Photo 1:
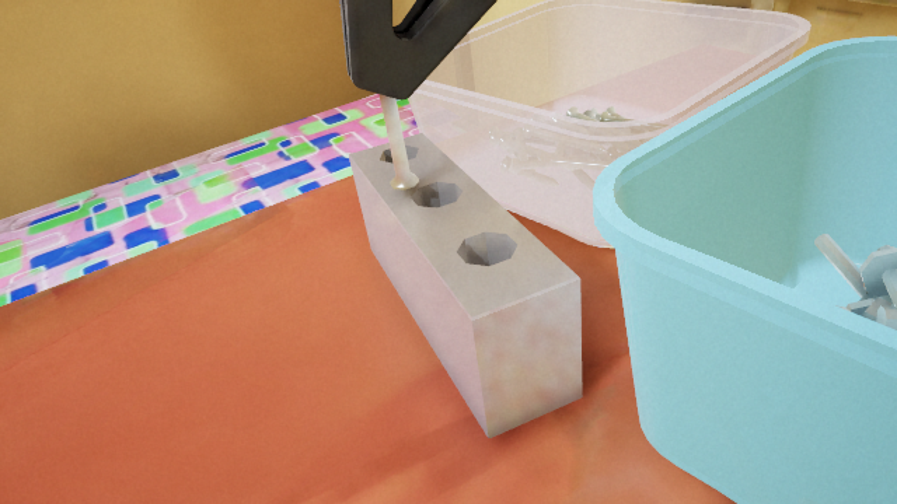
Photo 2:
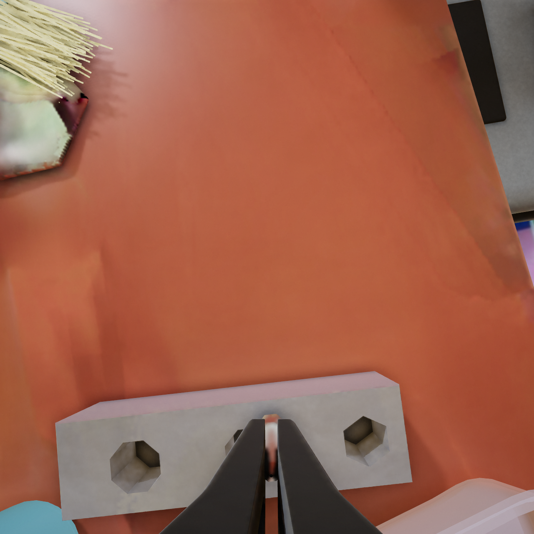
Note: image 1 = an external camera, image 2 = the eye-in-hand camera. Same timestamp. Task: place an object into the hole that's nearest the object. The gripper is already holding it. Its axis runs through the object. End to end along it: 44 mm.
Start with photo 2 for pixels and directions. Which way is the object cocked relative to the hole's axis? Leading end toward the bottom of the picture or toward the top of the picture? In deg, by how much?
0°
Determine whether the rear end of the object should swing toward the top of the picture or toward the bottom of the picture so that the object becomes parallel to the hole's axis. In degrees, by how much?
0°
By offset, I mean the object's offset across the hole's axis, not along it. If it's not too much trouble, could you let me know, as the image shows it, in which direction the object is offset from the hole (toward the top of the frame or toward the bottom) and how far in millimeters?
Toward the top of the frame, 7.2 mm
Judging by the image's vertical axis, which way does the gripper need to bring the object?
Down
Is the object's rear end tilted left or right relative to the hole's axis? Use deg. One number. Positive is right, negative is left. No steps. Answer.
0
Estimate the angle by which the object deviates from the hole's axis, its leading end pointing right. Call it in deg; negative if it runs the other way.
0
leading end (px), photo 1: (405, 185)
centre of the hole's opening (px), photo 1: (436, 194)
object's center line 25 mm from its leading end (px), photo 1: (387, 99)
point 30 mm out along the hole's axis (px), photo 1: (419, 88)
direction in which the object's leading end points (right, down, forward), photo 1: [0.14, 0.82, 0.56]
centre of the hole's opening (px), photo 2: (250, 454)
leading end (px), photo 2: (272, 428)
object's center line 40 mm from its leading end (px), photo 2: (271, 469)
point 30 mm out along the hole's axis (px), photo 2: (243, 490)
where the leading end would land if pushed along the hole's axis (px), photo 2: (272, 426)
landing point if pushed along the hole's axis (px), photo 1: (406, 192)
